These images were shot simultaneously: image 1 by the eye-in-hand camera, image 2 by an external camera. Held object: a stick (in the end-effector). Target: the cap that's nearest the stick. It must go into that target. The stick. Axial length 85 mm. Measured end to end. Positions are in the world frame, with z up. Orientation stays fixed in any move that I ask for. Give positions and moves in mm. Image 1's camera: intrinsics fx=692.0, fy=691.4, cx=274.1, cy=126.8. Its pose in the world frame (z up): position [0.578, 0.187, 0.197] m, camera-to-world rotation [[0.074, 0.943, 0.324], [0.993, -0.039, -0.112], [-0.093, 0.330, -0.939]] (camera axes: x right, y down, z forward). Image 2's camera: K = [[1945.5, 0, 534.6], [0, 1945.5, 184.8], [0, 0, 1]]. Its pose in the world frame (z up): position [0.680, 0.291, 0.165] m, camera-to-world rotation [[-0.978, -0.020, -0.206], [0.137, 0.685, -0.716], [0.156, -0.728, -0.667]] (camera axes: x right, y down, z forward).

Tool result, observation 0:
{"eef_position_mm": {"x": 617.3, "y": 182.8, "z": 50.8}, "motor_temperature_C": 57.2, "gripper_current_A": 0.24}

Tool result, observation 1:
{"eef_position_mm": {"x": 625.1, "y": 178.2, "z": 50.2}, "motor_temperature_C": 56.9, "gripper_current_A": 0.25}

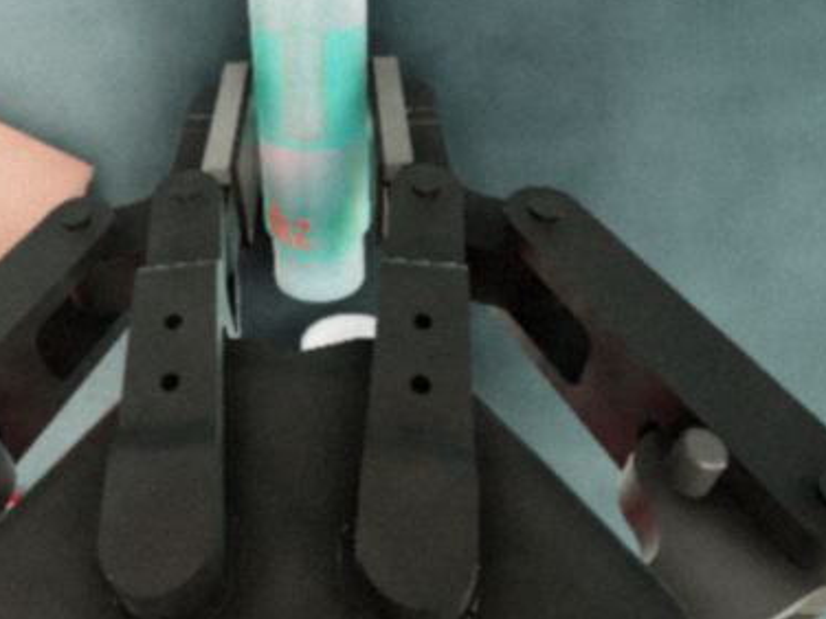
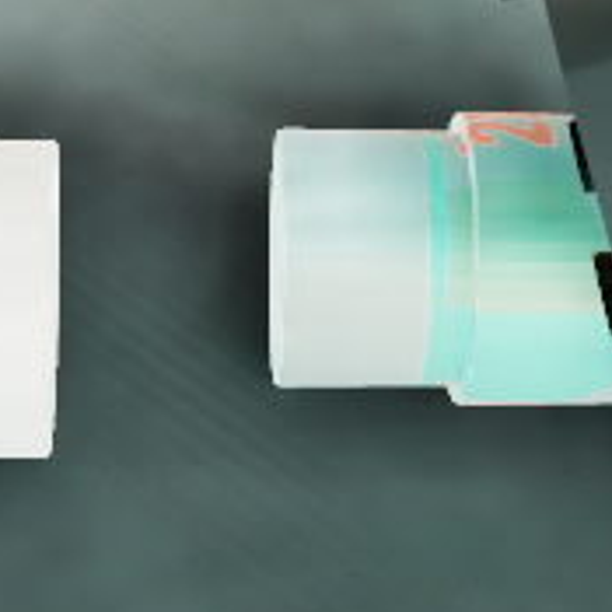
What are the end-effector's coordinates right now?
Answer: {"x": 625.1, "y": 178.2, "z": 50.2}
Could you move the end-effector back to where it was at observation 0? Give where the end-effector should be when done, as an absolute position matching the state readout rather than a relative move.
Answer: {"x": 617.3, "y": 182.8, "z": 50.8}
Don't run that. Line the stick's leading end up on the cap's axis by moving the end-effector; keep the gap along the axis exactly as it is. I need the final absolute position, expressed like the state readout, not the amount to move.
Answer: {"x": 625.1, "y": 184.9, "z": 52.1}
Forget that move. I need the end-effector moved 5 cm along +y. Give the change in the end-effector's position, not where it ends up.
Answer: {"x": 0.0, "y": 50.0, "z": 0.0}
